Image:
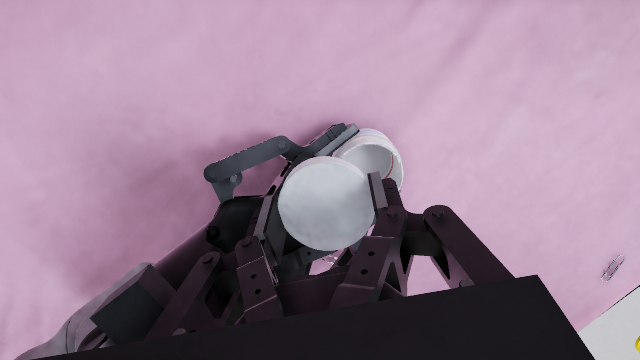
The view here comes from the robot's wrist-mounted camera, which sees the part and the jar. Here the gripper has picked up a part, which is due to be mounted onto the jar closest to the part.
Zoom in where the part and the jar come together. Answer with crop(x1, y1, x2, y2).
crop(180, 100, 440, 360)
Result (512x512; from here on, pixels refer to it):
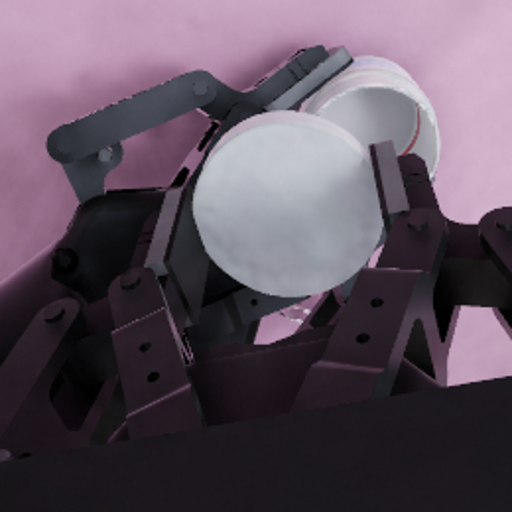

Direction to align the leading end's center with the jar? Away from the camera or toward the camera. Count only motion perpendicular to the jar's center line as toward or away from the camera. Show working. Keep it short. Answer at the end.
Leading end at [289, 196], jar at [370, 150]
Gap along the axis ≈ 26.6 mm
Pushed straight on, it lands at [290, 168]
Its miss has a component of 8.8 px away from the camera
Scale that way ≈ 2.85 px/mm
Offset = 8.8 / 2.85 = 3.1 mm
Answer: toward

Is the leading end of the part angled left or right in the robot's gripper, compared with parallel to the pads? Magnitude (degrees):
1 degree right

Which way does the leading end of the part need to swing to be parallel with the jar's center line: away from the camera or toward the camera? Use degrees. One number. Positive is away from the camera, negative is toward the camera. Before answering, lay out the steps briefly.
Leading end at [289, 196]
10 mm back along its center line: [286, 210]
If it were straight, that would be at [288, 208]
The difference has a component of 1.8 px away from the camera
At about 3.27 px/mm, that's 1.8 / 3.27 = 0.6 mm
Its rear end leans asin(0.6 / 10) = 3° that way, so its leading end points toward the camera
Answer: 3

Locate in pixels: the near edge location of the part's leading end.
[276, 109]

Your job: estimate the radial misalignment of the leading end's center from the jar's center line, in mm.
27.3
